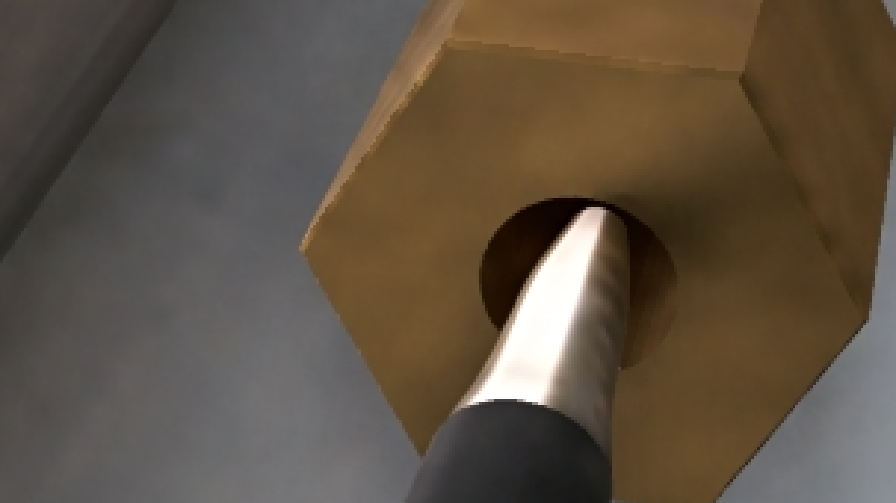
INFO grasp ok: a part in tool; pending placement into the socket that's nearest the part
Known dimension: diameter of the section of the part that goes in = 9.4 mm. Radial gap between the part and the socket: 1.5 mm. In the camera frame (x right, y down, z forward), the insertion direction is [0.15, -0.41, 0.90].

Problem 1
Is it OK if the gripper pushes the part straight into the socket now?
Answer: No. Tilt the part's tail end 6° toward the camera, pivoting on its leading end. Shift the part 4.9 mm away from the camera. Then guide it straight in.
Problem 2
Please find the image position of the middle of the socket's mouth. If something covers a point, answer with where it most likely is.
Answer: (579, 287)
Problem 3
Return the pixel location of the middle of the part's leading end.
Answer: (599, 229)
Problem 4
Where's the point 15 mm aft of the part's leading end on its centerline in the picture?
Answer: (551, 378)
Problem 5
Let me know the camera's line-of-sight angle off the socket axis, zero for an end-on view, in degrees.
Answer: 30
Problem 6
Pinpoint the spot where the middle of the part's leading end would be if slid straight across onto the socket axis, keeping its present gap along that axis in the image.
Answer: (576, 297)
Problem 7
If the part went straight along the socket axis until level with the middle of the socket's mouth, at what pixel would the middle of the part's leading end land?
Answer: (602, 220)
